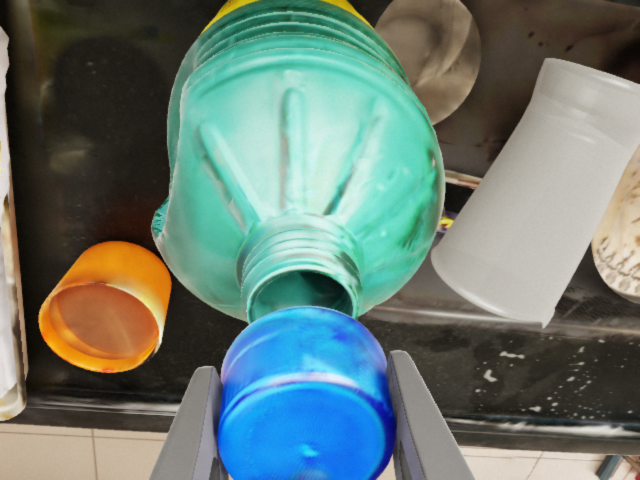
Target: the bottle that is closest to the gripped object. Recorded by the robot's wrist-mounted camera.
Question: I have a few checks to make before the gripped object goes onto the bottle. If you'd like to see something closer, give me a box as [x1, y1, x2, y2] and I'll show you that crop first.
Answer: [170, 190, 460, 480]
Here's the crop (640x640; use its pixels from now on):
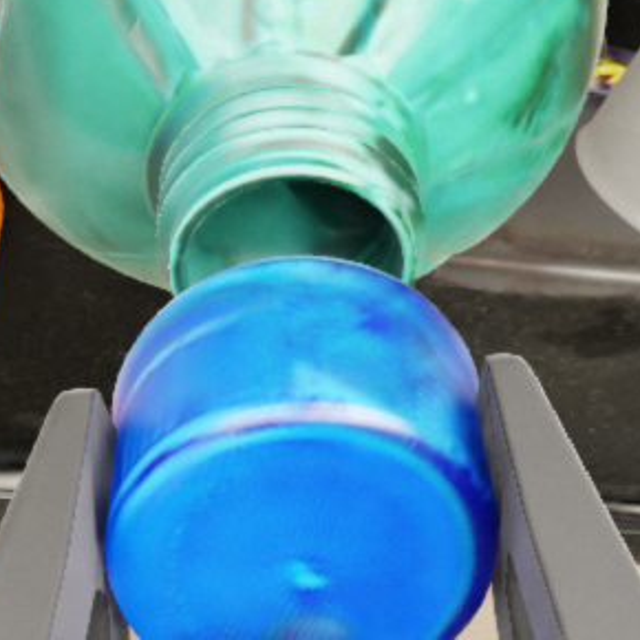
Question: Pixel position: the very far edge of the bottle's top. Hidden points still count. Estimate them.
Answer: (299, 366)
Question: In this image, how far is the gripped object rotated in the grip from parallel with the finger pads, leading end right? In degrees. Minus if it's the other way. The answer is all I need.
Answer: 0
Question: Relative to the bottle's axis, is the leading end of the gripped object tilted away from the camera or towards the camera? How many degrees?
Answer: Away, 7°
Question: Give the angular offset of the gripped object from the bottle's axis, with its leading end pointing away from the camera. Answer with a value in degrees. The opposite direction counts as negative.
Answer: 7
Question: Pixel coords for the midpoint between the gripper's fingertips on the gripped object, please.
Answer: (295, 396)
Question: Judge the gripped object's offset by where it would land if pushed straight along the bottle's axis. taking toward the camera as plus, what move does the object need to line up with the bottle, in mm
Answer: +2 mm
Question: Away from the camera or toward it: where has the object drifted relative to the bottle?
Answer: Away from it
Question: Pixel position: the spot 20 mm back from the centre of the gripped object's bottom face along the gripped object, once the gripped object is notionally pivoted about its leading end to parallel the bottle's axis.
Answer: (307, 588)
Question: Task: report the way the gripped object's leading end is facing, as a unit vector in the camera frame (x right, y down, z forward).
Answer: [-0.06, -0.42, 0.91]
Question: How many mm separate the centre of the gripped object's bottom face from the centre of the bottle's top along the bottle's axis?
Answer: 17 mm
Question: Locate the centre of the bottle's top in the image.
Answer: (294, 274)
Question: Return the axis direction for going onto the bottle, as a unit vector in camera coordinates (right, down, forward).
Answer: [-0.06, -0.52, 0.85]
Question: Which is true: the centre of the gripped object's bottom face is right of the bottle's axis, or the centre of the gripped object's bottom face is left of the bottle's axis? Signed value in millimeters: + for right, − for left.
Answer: 0
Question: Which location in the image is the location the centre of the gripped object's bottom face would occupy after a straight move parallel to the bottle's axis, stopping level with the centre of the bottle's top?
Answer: (291, 287)
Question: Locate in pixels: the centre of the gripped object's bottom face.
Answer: (297, 405)
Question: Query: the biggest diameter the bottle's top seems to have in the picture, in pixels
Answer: 249 px
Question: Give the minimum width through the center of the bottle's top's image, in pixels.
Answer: 193 px
